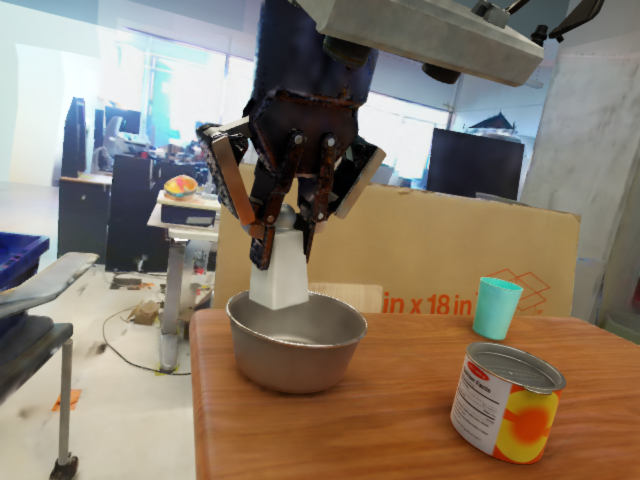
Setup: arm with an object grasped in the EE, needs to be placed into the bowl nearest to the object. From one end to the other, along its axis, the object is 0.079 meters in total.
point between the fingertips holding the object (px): (278, 262)

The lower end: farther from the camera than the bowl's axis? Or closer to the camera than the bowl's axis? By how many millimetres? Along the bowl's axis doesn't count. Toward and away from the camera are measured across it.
Hard to tell from this view: somewhere between 18.0 mm closer and 8.0 mm closer. A closer look or another angle would help.
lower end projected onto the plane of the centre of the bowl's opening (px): (276, 313)

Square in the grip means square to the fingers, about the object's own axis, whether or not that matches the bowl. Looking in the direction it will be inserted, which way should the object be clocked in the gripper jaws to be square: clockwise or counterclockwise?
Clockwise

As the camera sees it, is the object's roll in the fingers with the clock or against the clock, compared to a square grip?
against the clock
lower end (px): (278, 300)
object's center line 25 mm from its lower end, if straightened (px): (283, 270)
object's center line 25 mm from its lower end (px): (279, 270)

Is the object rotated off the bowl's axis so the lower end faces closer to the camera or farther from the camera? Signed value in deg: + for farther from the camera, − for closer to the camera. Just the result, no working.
-1.3
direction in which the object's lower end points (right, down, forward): [-0.03, 0.98, 0.17]
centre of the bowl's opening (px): (298, 311)
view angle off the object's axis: 71.2°

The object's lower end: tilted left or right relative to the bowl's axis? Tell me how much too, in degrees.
7.8° right

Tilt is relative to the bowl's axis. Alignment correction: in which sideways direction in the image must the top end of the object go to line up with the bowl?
Right
